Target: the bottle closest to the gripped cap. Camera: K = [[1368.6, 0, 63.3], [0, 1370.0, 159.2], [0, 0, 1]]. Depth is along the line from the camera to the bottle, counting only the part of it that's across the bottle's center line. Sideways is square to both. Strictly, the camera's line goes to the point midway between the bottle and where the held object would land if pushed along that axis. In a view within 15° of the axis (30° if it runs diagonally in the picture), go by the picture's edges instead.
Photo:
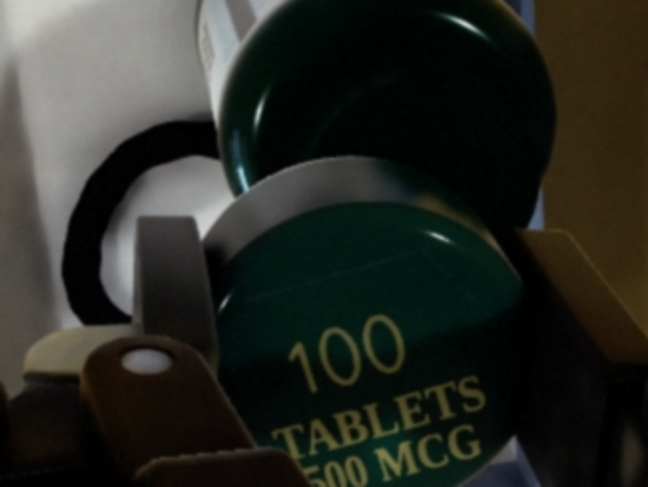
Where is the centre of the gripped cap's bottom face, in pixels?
(342, 303)
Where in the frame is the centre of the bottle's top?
(421, 188)
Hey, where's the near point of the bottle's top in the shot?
(374, 87)
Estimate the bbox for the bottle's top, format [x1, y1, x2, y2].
[305, 76, 540, 294]
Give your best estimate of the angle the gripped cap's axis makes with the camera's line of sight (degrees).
27 degrees
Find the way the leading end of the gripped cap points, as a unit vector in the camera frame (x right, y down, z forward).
[0.05, -0.34, 0.94]
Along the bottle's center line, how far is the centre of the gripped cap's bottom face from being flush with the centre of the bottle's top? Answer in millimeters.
16.4 mm
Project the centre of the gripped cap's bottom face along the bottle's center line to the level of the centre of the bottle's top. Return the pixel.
(324, 253)
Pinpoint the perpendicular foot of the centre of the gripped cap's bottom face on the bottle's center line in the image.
(449, 233)
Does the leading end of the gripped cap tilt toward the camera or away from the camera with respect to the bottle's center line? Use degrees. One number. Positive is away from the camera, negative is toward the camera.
-1
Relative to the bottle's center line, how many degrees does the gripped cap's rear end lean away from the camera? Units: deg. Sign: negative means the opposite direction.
1
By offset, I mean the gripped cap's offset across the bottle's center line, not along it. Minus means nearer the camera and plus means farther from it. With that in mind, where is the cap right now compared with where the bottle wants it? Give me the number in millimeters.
+2.8 mm
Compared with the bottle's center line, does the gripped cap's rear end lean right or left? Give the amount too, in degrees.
Left, 1 degree
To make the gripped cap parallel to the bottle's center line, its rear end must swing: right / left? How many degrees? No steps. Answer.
Right, 1 degree
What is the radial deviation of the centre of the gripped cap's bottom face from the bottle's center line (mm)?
15.7 mm
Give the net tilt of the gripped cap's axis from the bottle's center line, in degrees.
2 degrees
